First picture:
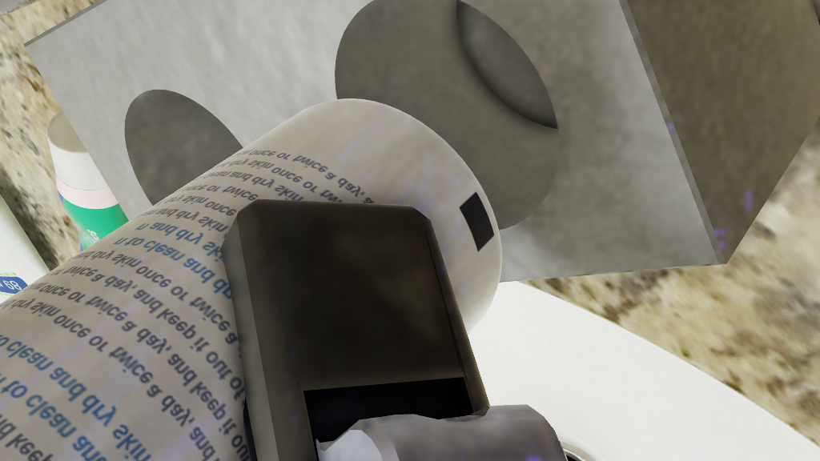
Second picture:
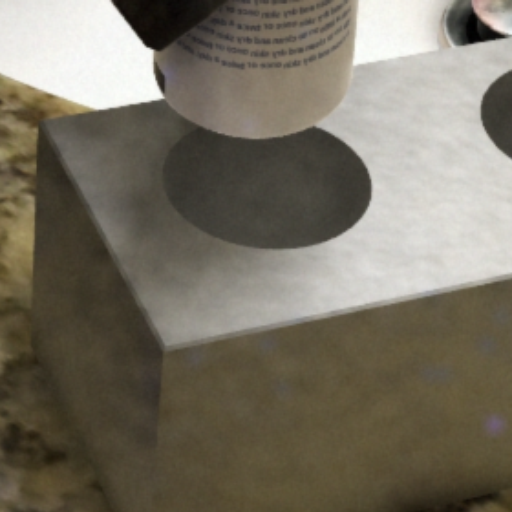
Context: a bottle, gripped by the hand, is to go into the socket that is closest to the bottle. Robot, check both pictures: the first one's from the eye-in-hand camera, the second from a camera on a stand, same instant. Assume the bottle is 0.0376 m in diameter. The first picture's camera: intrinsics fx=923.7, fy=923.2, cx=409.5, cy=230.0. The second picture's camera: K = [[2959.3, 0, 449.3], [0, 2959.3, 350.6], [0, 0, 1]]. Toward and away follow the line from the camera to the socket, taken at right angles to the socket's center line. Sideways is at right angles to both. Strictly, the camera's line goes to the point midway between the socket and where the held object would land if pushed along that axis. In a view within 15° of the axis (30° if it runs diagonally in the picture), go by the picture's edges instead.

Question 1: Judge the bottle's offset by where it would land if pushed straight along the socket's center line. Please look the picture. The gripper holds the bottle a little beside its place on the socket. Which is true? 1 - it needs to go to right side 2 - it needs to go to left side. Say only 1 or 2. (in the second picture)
1
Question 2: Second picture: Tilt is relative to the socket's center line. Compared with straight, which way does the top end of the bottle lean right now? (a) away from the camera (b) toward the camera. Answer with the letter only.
b
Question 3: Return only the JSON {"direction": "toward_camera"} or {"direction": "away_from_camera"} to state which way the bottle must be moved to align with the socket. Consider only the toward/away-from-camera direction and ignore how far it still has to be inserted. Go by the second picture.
{"direction": "toward_camera"}
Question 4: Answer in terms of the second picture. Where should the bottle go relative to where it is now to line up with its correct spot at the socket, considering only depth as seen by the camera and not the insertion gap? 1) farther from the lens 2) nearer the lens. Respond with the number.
2
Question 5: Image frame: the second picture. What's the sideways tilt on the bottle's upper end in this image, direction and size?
Left, 2°
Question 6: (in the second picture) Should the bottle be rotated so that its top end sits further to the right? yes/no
yes
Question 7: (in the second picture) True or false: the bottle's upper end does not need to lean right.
false
